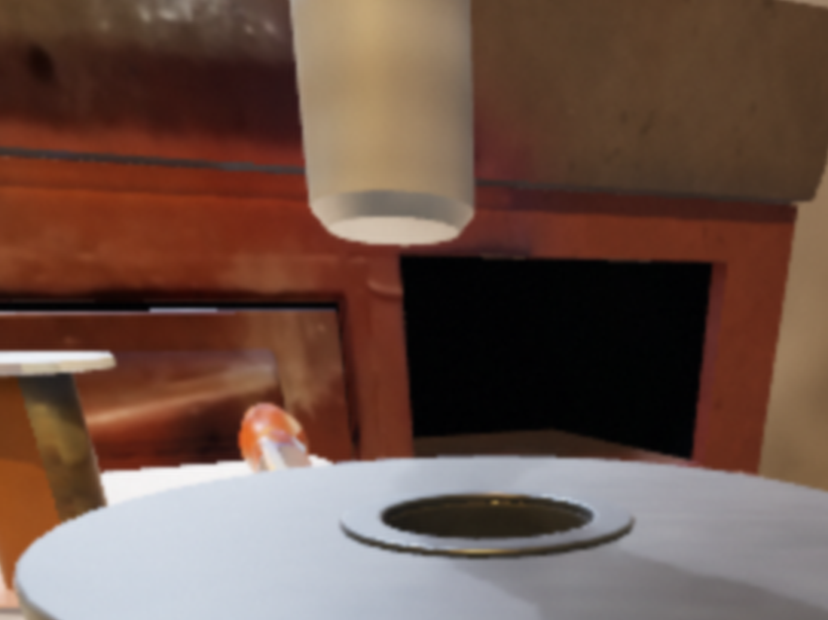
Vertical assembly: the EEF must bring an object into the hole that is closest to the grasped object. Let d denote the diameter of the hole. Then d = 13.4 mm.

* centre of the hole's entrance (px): [487, 513]
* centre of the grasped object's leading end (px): [394, 231]
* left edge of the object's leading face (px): [312, 230]
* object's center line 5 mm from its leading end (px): [388, 125]
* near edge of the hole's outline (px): [493, 539]
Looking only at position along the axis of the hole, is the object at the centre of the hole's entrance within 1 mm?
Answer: no
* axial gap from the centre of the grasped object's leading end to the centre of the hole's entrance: 15 mm
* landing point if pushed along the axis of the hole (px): [412, 491]
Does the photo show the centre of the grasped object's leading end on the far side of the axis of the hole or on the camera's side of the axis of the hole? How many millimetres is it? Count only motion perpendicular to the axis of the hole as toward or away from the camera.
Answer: far side, 8 mm
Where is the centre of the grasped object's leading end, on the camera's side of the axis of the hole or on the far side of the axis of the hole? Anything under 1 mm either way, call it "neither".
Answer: far side
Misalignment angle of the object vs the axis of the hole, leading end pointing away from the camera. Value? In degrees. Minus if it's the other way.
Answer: -7
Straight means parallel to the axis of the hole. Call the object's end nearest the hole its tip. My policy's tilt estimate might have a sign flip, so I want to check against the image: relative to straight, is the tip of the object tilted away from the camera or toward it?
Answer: The tip is tilted toward the camera.
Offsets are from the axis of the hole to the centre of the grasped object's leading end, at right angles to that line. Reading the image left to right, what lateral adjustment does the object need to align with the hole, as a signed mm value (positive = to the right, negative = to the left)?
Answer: +5 mm
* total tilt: 7°
